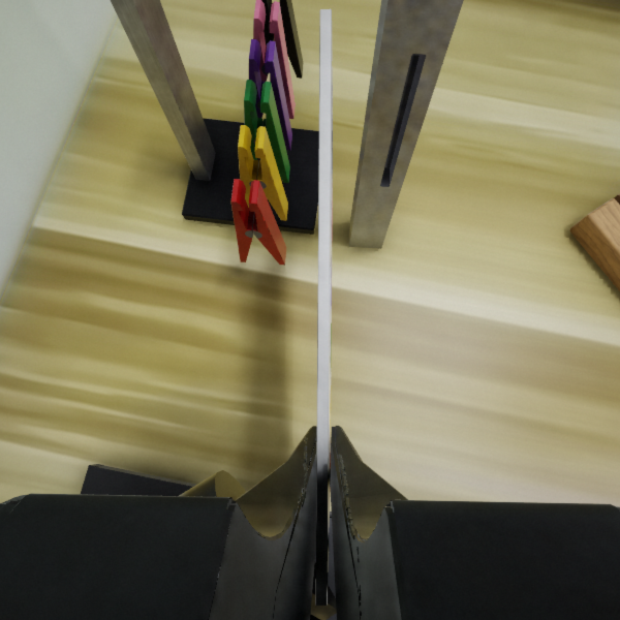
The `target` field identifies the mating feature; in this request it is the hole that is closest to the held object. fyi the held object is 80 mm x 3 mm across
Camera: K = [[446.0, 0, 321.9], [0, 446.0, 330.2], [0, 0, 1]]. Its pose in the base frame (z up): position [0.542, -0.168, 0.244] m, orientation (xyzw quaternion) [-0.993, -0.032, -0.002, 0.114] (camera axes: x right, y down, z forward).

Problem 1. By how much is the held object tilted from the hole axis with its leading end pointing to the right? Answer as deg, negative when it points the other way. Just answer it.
-2.2
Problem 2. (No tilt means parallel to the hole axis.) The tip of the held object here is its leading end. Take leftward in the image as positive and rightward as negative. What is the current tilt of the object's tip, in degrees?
2.2°
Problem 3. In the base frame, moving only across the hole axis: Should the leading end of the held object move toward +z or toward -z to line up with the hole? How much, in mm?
33.7 mm -z
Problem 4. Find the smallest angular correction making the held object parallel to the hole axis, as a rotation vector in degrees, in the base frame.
[-13, 0, -3]
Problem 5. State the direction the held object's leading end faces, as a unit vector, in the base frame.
[-0.06, 0.97, 0.23]
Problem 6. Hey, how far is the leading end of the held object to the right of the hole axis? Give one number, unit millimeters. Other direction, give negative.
-27.2
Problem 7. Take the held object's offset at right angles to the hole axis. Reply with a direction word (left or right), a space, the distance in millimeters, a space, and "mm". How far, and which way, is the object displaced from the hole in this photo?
left 27.2 mm
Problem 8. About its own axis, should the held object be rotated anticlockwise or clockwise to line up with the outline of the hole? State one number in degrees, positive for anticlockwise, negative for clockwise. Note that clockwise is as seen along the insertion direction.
-1.4
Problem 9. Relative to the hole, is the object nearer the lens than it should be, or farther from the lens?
Nearer
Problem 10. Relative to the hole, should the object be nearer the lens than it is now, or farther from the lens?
Farther
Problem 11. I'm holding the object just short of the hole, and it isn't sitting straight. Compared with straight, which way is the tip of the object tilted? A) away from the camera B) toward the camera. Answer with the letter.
B
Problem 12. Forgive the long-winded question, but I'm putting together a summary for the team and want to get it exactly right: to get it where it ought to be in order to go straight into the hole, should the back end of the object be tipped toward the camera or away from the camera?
Toward
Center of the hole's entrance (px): (398, 134)
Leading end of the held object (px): (328, 92)
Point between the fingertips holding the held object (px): (325, 421)
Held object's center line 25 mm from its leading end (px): (327, 165)
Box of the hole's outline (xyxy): [380, 53, 426, 187]
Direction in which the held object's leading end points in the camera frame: [0.01, -1.00, 0.00]
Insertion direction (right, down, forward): [0.06, -0.97, 0.23]
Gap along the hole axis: 10.7 mm
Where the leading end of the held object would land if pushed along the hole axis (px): (329, 66)
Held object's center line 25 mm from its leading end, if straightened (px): (323, 156)
